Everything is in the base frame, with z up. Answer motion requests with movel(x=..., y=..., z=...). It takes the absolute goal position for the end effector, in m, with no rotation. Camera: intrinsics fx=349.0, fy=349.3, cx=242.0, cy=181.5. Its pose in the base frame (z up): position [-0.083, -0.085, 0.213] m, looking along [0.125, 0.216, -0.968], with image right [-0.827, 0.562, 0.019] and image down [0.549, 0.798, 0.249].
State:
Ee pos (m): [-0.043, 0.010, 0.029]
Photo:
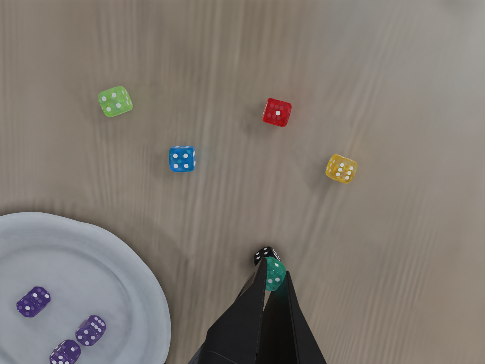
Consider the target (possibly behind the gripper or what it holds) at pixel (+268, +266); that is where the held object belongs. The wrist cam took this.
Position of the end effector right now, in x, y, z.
[-0.043, 0.010, 0.029]
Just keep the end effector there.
movel(x=-0.043, y=0.010, z=0.029)
